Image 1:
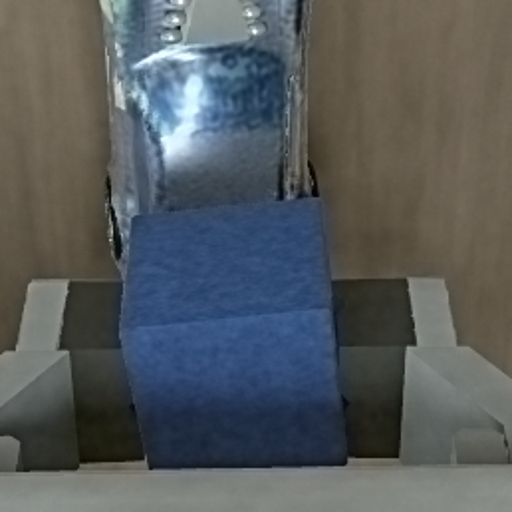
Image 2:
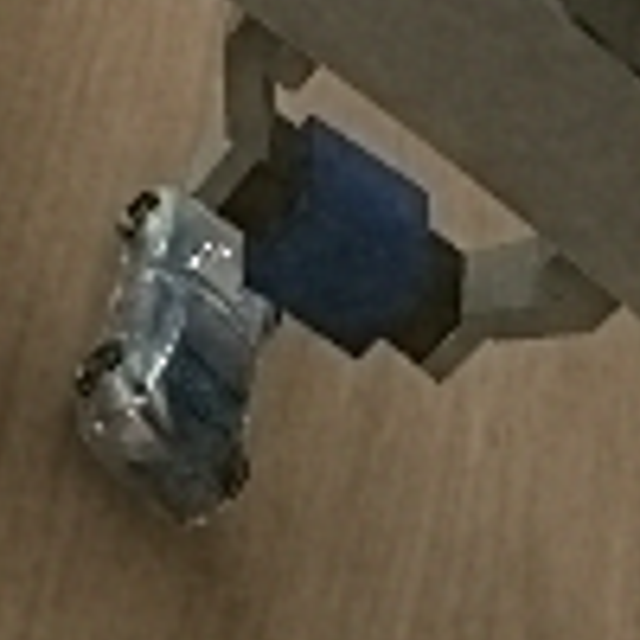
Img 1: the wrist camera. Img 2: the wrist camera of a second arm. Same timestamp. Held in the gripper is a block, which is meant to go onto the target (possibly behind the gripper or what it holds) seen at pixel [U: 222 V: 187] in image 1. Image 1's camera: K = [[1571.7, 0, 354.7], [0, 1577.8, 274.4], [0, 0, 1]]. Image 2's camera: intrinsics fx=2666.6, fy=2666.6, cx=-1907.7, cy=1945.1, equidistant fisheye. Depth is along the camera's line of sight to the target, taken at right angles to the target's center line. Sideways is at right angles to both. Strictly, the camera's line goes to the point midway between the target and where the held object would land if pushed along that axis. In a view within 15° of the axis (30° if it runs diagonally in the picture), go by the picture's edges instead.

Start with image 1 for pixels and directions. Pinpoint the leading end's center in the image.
[238, 281]
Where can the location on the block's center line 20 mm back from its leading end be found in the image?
[237, 377]
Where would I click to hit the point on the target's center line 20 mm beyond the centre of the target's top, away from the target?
[244, 267]
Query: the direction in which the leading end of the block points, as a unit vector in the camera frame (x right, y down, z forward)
[-0.06, -0.58, 0.81]
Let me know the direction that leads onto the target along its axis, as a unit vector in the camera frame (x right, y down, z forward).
[-0.22, -0.59, 0.78]
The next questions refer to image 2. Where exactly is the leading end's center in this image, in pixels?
[300, 275]
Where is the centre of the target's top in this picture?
[218, 349]
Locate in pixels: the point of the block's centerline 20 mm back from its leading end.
[357, 213]
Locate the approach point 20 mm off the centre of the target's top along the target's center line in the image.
[286, 304]
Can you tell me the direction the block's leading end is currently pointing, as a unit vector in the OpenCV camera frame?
[0.15, 0.04, 0.99]
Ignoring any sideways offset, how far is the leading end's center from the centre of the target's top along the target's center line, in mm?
25.9 mm
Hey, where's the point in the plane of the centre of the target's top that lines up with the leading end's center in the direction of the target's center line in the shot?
[212, 335]
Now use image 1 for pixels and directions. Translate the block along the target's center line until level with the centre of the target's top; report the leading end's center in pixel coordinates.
[209, 176]
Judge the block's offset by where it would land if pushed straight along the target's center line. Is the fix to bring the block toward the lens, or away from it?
Away from the lens, 2.4 mm.
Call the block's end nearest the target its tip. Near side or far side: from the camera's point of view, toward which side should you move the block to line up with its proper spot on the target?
Far side
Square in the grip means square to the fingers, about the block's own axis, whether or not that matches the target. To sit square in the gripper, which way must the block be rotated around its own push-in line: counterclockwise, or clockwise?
It must be rotated clockwise, by 7 degrees.
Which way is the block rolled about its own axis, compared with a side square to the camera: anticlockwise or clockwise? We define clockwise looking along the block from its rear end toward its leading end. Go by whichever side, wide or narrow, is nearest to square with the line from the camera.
anticlockwise
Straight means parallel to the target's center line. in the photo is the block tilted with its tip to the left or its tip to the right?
right
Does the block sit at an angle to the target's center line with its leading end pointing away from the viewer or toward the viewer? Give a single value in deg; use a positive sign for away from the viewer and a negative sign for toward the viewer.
+3
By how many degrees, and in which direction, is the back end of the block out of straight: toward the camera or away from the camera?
3°, toward the camera
